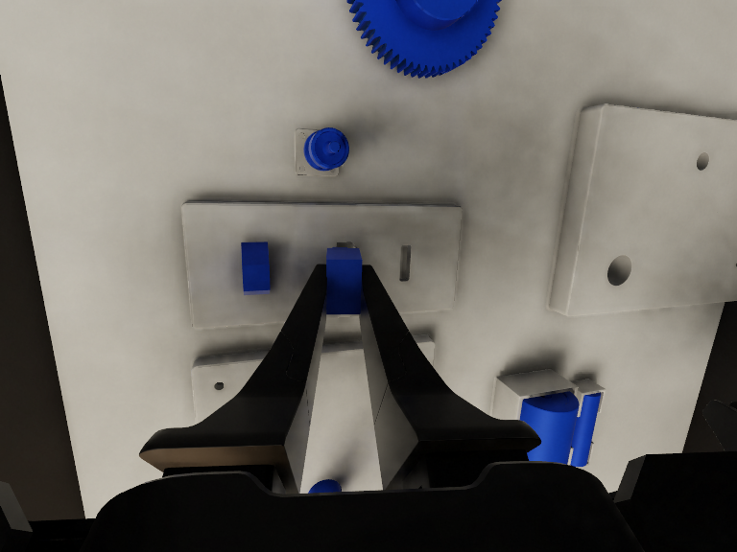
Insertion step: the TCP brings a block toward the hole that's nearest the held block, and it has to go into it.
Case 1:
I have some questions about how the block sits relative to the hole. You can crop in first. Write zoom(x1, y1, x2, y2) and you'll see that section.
zoom(310, 210, 410, 310)
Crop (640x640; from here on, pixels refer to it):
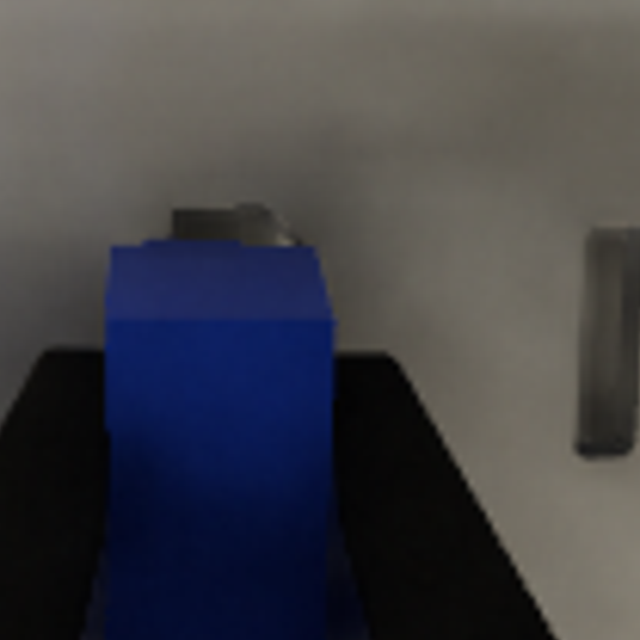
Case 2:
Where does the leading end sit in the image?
[207, 362]
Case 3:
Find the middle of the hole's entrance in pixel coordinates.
[241, 345]
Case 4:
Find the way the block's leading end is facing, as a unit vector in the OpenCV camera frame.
[-0.09, -0.33, 0.94]
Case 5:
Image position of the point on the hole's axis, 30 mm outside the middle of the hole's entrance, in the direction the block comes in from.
[374, 462]
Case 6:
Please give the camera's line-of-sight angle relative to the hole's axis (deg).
19°
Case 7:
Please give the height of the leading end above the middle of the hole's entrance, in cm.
0.27 cm
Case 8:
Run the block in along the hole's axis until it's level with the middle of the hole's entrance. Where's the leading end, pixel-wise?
[197, 353]
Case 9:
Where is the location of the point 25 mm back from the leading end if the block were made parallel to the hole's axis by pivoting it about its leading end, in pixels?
[310, 461]
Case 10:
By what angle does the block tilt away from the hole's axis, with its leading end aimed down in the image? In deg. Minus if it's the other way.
-4
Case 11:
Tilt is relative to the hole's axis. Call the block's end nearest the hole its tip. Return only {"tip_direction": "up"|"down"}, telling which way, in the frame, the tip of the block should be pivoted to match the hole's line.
{"tip_direction": "down"}
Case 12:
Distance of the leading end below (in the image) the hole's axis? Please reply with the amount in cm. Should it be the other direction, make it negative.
+0.03
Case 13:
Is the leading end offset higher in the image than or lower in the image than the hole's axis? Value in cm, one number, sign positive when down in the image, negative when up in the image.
+0.03
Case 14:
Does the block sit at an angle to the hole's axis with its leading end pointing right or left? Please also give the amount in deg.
Right, 12°
